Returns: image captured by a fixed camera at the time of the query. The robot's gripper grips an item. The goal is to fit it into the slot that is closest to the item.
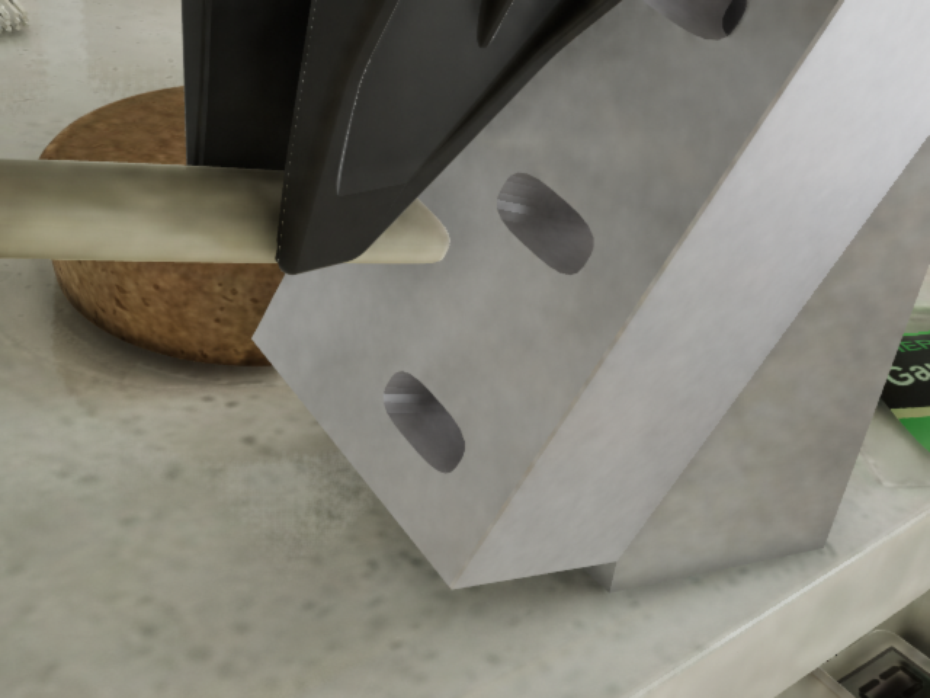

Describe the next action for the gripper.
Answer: Tilt the item's rear end 6 deg up in the image and 3 deg closer to the camera, pivoting on its leading end. Shift the item 3.1 mm up in the image. Then push it straight in.
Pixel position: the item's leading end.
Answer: (421, 220)
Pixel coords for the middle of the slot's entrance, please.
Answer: (543, 222)
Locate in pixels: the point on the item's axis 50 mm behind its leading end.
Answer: (98, 209)
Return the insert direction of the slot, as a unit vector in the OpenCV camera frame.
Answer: [0.66, 0.04, 0.75]
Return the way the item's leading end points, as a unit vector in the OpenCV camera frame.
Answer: [0.71, -0.05, 0.70]
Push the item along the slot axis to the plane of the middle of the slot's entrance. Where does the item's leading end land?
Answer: (536, 240)
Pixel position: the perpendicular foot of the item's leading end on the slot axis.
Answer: (428, 199)
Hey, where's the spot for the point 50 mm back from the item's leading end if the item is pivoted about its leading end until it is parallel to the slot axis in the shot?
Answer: (115, 165)
